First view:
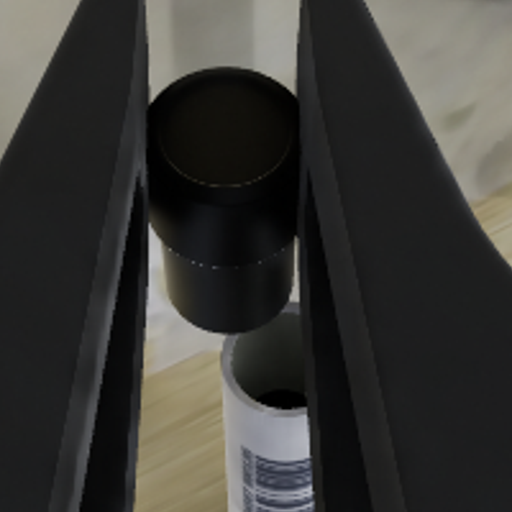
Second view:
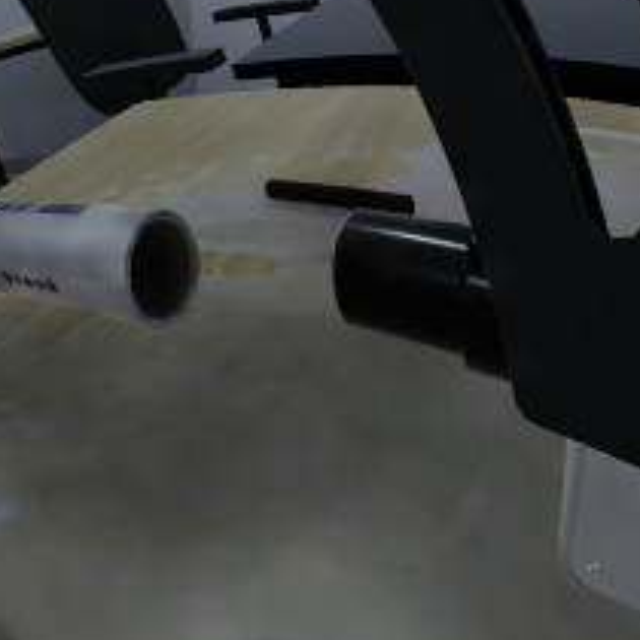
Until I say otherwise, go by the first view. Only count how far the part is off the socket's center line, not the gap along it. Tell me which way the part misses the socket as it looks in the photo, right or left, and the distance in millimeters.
Left, 5.6 millimeters
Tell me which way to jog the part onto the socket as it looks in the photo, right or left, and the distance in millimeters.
Right, 5.6 millimeters
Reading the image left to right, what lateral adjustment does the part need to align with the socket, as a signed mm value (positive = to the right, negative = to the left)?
+5.6 mm
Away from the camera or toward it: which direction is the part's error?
Toward the camera.
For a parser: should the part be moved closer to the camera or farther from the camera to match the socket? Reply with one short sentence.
It should be moved farther from the camera.
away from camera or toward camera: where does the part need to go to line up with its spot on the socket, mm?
away from camera, 3.8 mm
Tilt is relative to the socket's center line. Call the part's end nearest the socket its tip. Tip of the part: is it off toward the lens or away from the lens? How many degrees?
Away from the lens, 2°
